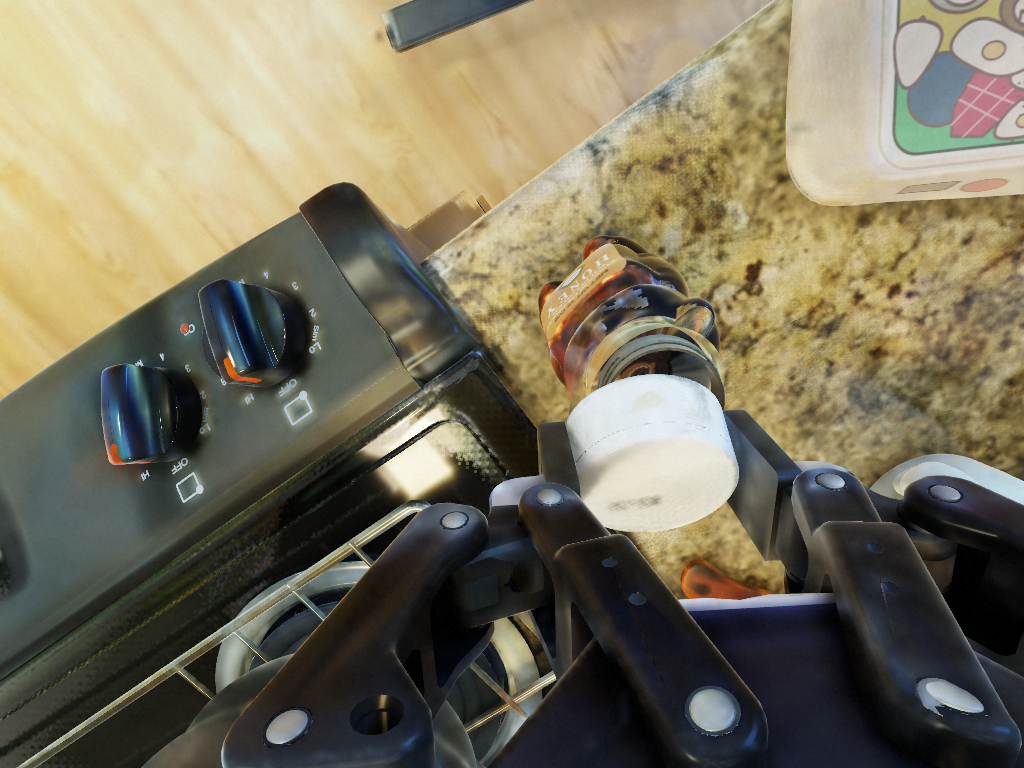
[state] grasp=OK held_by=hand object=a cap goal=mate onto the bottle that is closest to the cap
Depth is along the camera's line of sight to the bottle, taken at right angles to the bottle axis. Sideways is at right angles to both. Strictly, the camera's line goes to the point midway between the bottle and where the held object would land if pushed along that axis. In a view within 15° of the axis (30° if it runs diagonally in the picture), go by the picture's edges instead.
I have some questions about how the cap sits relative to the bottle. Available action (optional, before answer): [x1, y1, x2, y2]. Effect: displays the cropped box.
[470, 300, 760, 590]
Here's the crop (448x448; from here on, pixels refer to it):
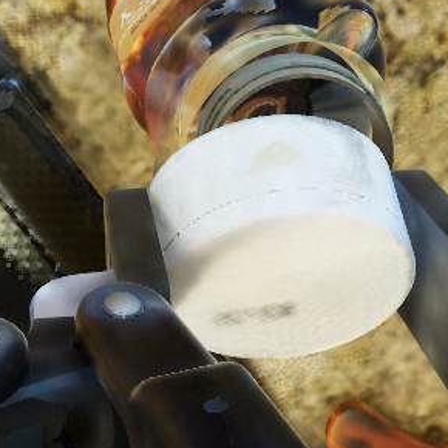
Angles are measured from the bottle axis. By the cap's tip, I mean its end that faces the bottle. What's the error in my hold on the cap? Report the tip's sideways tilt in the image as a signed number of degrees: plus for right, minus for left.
11°
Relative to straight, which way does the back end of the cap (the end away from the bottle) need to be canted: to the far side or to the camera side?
Camera side
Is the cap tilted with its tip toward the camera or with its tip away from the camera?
It's tilted 24° with its tip toward the camera.
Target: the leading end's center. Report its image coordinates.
(265, 199)
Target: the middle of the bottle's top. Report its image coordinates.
(299, 162)
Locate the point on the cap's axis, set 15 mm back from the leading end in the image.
(281, 272)
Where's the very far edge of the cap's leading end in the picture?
(311, 261)
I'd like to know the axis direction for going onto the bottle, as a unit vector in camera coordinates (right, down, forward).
[0.00, -0.34, 0.94]
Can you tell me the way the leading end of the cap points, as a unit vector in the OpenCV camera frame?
[-0.03, -0.71, 0.70]
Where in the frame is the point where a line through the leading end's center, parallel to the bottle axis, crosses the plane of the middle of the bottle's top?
(255, 177)
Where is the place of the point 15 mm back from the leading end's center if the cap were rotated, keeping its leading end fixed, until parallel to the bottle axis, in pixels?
(284, 239)
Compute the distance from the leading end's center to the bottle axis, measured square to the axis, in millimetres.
8.2 mm
